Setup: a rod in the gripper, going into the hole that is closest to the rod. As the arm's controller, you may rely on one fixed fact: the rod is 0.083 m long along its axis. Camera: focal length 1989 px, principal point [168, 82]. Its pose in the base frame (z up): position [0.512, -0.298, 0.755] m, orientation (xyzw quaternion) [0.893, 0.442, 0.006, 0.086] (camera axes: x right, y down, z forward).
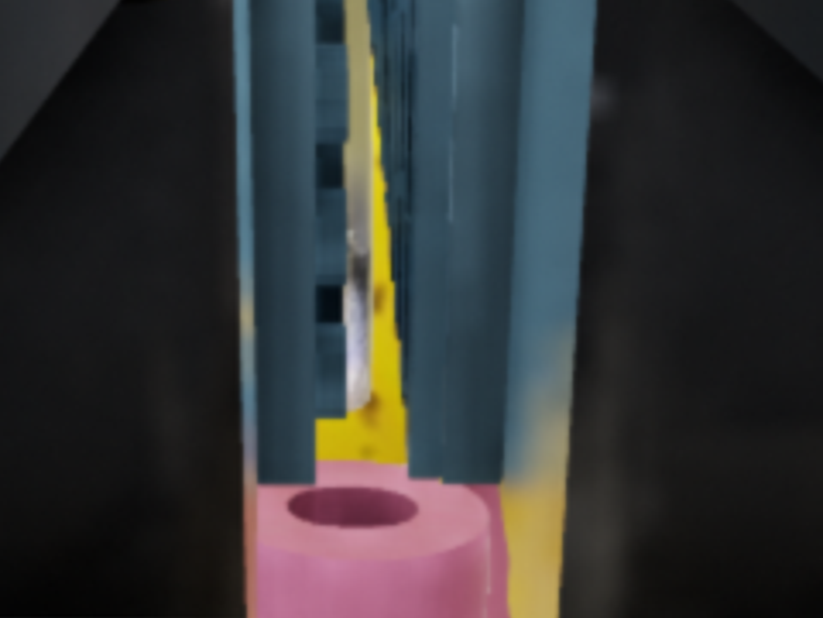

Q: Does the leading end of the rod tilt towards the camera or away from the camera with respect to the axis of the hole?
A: Away
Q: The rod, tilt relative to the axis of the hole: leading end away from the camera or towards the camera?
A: Away
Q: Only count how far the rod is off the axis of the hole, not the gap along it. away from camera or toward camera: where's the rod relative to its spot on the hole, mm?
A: toward camera, 3.8 mm
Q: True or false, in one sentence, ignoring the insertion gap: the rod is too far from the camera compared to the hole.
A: False, it is not too far from the camera.
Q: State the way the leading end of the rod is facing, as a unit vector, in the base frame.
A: [0.77, -0.58, -0.27]
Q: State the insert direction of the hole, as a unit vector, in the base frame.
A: [0.79, -0.62, 0.00]
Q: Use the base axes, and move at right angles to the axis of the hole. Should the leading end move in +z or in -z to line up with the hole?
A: -z
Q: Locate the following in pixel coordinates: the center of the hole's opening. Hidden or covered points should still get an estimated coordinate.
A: [352, 506]
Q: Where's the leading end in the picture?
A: [345, 400]
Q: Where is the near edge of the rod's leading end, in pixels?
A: [344, 414]
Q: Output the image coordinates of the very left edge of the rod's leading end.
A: [320, 399]
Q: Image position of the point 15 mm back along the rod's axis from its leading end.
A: [349, 203]
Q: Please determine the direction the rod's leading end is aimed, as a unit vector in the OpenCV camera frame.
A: [0.02, 0.91, 0.42]
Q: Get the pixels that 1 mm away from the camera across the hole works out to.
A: 5.3
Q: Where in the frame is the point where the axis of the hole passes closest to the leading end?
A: [355, 383]
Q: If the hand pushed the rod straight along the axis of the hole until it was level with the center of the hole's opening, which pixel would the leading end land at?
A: [342, 526]
